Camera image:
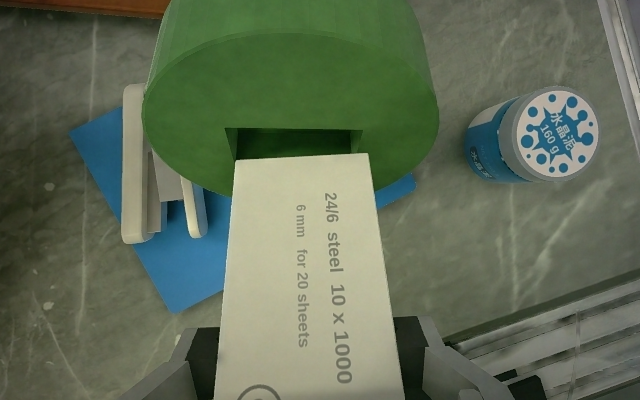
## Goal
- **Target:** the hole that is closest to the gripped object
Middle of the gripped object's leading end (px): [304, 175]
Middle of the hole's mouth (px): [294, 149]
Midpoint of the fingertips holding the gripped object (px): [309, 333]
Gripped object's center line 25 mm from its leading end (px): [305, 222]
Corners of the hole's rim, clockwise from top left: [224, 127], [363, 129], [352, 167], [235, 165]
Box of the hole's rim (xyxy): [224, 127, 363, 167]
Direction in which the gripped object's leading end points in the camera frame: [-0.05, -0.85, 0.52]
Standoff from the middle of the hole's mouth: 10.6 mm
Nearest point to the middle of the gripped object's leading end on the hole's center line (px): [294, 168]
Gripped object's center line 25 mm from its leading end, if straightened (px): [304, 224]
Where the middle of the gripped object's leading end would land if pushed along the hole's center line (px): [303, 156]
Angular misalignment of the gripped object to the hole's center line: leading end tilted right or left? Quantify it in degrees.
1° left
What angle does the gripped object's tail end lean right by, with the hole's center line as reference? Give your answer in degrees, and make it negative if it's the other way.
1
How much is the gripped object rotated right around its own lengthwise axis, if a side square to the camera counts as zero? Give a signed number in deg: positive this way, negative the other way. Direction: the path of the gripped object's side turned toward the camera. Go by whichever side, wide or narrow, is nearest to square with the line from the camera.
-3
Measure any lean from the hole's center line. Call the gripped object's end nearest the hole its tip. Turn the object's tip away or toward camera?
toward
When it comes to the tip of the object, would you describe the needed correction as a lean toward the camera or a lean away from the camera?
Toward
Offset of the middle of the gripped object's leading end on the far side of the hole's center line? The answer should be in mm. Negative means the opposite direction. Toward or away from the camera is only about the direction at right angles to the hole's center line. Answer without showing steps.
6.7
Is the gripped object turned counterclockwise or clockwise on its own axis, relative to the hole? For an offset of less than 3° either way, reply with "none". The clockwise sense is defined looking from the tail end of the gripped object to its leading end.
Counterclockwise
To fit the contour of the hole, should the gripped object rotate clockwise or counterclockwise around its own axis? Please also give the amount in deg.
5° clockwise
